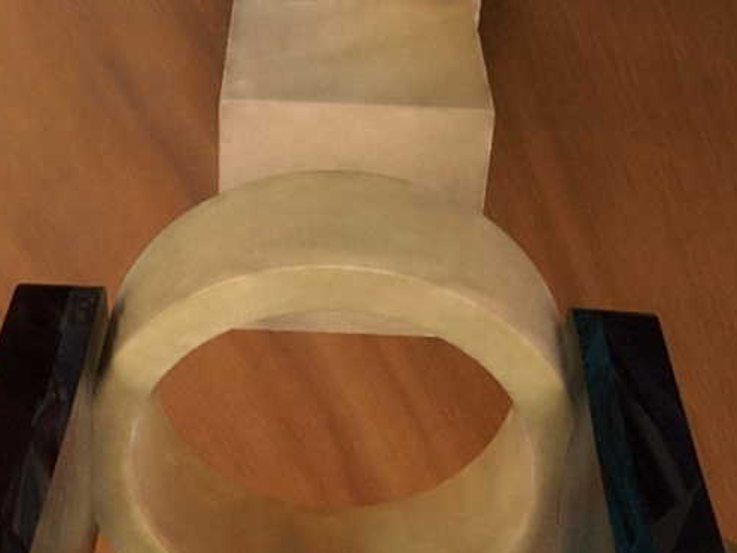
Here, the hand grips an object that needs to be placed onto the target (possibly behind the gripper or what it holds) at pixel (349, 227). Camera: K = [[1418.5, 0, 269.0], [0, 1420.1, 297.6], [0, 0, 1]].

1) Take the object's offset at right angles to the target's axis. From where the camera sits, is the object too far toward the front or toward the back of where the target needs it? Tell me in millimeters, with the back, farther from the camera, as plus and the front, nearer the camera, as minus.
-3.1 mm
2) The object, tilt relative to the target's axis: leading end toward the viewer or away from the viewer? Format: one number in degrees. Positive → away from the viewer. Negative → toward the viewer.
0
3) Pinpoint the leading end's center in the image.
[334, 366]
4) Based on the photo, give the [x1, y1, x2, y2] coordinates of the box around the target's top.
[216, 101, 497, 341]
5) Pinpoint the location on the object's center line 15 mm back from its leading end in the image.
[329, 478]
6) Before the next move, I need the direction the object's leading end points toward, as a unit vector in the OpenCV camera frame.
[0.06, -0.56, 0.83]
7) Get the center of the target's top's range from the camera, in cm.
15.2 cm
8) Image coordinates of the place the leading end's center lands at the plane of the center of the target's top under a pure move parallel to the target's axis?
[334, 202]
